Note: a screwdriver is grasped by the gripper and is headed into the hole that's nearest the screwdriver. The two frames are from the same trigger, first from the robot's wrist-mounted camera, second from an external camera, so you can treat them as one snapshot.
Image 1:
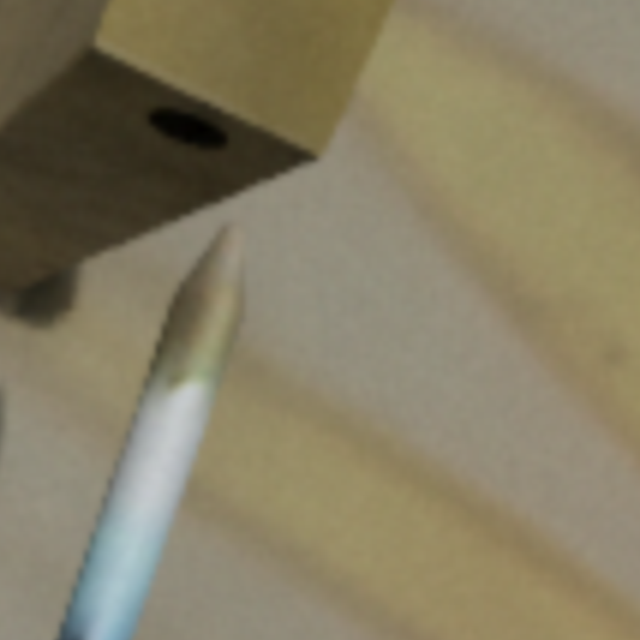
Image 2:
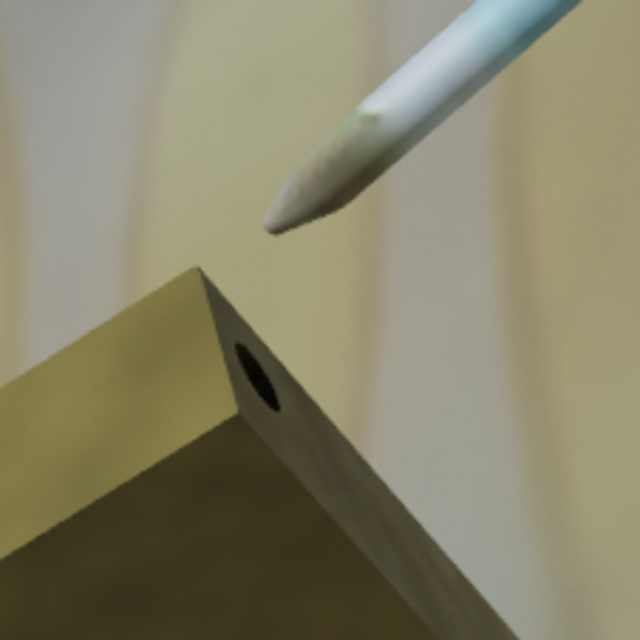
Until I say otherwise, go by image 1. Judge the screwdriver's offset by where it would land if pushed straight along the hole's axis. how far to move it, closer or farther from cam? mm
farther, 7.8 mm

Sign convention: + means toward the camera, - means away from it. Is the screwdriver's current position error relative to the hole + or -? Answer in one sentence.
The error is +.

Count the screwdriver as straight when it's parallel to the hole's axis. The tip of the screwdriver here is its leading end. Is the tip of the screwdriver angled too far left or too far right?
Too far left

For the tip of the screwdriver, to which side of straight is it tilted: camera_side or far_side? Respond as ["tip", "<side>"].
["tip", "far_side"]

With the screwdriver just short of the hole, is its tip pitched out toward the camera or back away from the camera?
Back away from the camera

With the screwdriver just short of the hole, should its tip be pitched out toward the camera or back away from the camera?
Out toward the camera

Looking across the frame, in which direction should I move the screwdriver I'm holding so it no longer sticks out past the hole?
To the left.
